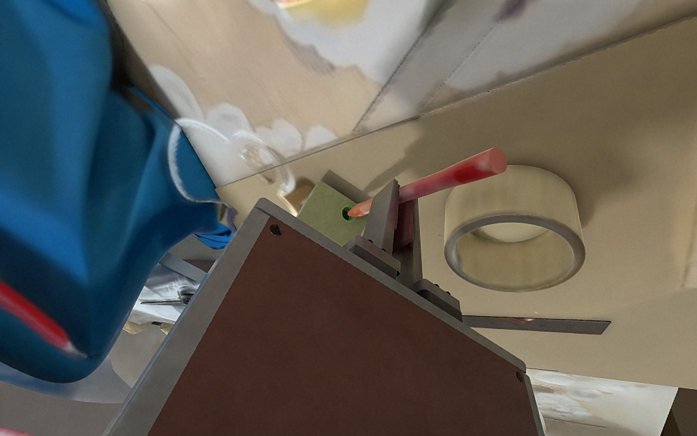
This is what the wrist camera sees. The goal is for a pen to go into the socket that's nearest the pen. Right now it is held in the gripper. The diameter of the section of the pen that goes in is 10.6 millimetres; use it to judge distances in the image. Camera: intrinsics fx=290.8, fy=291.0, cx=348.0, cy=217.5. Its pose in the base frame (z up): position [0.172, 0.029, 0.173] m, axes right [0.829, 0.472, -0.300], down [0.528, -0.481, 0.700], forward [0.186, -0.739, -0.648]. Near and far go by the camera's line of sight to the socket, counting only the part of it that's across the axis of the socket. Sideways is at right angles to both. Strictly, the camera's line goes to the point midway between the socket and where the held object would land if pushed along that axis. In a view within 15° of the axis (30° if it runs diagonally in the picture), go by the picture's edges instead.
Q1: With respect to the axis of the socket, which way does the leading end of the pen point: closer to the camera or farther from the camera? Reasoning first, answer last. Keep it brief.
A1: Leading end at (349, 213)
50 mm back along its center line: (379, 202)
If it were straight, that would be at (370, 203)
The difference has a component of 8.9 px farther from the camera
At about 1.23 px/mm, that's 8.9 / 1.23 = 7.2 mm
Its tail end leans asin(7.2 / 50) = 8° that way, so its leading end points closer to the camera
Final answer: Closer

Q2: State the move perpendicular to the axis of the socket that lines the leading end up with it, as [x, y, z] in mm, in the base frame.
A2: [0.1, 0.5, -1.0]

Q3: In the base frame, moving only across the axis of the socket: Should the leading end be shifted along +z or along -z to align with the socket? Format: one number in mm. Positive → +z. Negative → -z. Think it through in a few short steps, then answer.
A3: Move down in the image ≈ -0.5 mm, along [0.84, -0.23, 0.49]
Move farther from the camera ≈ 0.9 mm, along [0.54, 0.36, -0.76]
z: -0.5 × 0.49 + 0.9 × -0.76 = -0.9 mm
Final answer: -0.9

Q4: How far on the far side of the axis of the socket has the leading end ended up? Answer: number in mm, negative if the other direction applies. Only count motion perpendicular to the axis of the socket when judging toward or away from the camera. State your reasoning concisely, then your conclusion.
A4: Leading end at (349, 213), socket at (348, 213)
Gap along the axis ≈ 4.3 mm
Pushed straight in, it lands at (348, 214)
Its miss has a component of 1.0 px closer to the camera
Scale that way ≈ 1.04 px/mm
Offset = 1.0 / 1.04 = 1.0 mm
Final answer: -1.0

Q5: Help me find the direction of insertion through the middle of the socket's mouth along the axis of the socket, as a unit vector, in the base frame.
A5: [0.00, -0.90, -0.43]

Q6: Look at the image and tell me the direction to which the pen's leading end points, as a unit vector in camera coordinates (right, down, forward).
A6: [-0.44, 0.15, 0.89]
